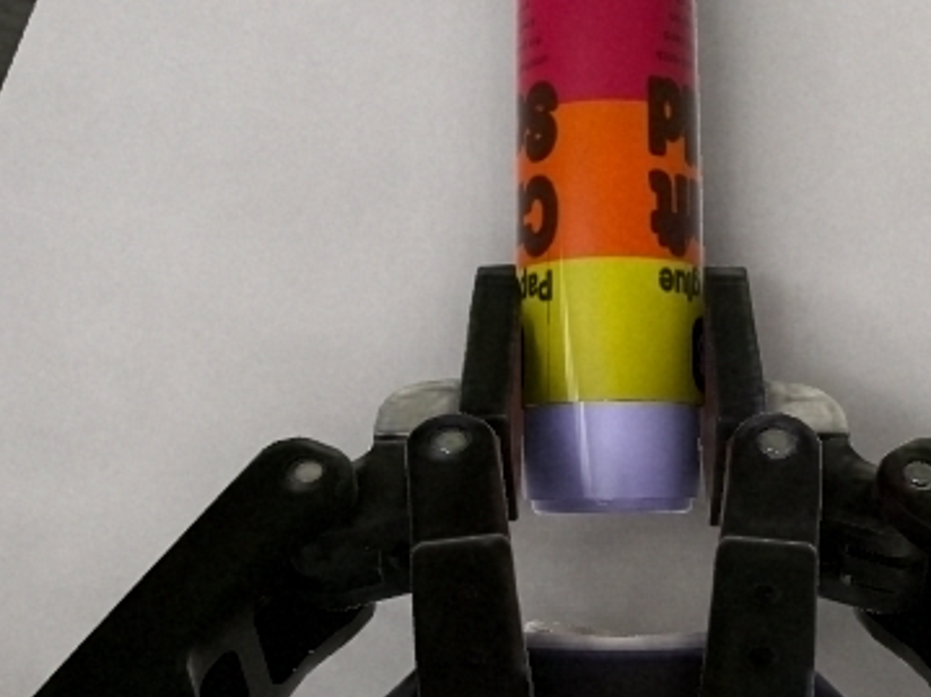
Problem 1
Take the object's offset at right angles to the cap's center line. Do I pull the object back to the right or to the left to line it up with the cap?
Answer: right

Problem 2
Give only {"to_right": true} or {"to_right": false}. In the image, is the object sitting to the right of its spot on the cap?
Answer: {"to_right": false}

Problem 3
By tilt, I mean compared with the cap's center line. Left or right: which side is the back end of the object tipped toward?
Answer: Left

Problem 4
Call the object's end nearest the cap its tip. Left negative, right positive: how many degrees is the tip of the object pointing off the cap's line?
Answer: 11°
